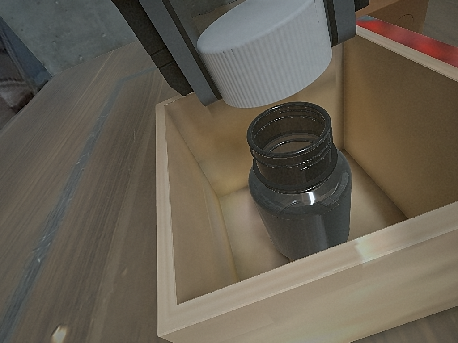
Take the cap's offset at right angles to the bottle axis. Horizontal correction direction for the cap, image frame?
right
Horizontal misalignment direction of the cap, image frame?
left
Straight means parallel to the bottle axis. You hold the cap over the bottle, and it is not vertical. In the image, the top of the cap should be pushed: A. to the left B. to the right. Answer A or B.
B
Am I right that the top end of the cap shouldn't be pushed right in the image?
No
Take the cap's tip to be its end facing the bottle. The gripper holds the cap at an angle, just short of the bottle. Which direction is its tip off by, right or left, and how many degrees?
Right, 7 degrees
